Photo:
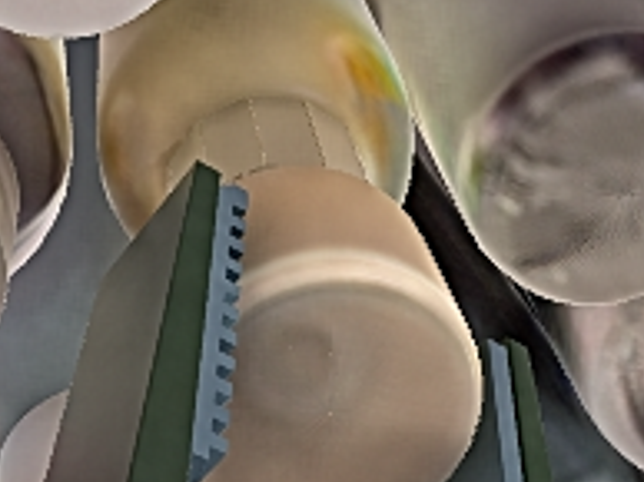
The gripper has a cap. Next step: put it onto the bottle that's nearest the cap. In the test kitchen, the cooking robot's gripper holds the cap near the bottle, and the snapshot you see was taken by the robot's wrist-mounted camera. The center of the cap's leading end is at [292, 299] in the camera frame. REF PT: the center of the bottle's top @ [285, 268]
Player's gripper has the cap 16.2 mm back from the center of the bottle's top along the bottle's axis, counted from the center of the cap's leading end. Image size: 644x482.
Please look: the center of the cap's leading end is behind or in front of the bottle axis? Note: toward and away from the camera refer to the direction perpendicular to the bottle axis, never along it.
In front

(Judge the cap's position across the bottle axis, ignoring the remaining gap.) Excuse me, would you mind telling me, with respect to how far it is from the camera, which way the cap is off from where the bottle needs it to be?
Too near the camera

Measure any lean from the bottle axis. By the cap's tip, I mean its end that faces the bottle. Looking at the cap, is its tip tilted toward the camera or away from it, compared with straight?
away

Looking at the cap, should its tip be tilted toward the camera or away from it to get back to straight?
toward

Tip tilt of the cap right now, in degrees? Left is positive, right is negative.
+3°

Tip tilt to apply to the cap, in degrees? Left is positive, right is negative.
-3°
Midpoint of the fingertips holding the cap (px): [317, 321]
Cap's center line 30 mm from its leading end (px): [328, 405]
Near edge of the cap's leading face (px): [262, 168]
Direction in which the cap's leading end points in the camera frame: [-0.18, -0.43, 0.88]
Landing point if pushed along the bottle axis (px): [281, 248]
